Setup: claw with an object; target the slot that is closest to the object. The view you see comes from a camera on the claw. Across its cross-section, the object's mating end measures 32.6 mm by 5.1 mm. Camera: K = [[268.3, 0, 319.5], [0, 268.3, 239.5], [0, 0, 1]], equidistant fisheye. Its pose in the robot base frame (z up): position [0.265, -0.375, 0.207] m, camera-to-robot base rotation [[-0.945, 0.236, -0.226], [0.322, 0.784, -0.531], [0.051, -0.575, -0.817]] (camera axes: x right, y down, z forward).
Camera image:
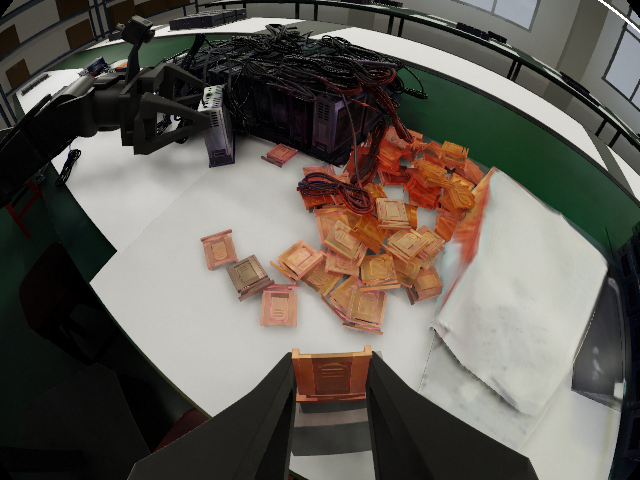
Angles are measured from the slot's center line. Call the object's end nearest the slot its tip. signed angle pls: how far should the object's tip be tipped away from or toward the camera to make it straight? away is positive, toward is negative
-9.9°

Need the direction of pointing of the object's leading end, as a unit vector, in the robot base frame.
[0.06, 0.45, -0.89]

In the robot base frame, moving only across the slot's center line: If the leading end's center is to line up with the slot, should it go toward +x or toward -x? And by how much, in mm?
1.6 mm -x

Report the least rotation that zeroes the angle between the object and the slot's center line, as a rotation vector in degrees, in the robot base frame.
[11, 2, 2]

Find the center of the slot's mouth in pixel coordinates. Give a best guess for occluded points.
[337, 404]

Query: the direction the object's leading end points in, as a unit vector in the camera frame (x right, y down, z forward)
[0.04, 0.88, 0.47]

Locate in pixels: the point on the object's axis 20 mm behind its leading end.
[332, 376]

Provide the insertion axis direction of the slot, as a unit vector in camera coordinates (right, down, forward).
[0.13, 0.94, 0.32]

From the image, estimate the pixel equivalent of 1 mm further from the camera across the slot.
1.6

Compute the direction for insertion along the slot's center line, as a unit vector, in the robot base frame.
[0.03, 0.61, -0.79]

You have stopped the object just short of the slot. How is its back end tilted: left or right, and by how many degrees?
Right, 4.2°

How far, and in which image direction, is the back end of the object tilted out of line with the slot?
4.2° to the right

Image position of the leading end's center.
[332, 398]

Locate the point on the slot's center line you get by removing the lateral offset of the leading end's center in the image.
[336, 398]

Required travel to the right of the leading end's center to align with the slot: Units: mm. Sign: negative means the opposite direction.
1.7

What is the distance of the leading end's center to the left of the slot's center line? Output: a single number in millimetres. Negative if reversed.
1.7

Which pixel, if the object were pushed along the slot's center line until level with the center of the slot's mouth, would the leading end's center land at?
[333, 404]

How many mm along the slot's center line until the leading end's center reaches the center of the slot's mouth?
5.2 mm
